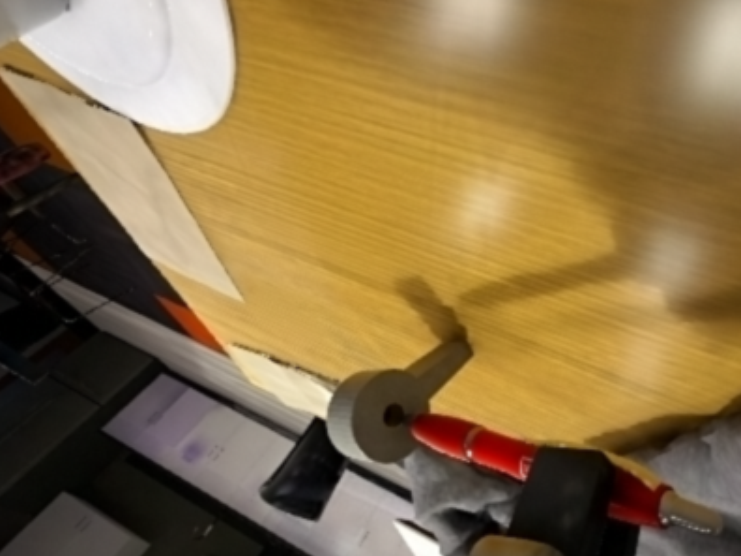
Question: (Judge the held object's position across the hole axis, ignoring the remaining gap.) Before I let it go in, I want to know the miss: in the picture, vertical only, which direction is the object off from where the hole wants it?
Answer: Down
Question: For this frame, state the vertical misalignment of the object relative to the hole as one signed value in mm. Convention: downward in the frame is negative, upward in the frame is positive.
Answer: -1 mm
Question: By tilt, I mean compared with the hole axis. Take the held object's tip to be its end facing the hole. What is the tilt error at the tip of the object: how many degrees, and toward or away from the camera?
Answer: 3° away from the camera
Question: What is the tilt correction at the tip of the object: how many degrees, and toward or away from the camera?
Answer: 3° toward the camera
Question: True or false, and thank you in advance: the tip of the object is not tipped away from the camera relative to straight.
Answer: False
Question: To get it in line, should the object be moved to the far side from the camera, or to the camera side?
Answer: To the far side from the camera, 2 mm.
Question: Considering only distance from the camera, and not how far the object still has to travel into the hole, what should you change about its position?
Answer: Move it farther from the camera
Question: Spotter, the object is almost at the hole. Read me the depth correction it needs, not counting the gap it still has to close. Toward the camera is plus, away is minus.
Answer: -2 mm
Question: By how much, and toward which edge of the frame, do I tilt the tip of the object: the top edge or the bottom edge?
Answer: 6° toward the bottom edge
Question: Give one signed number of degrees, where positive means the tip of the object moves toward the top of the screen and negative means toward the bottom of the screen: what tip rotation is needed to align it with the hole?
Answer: -6
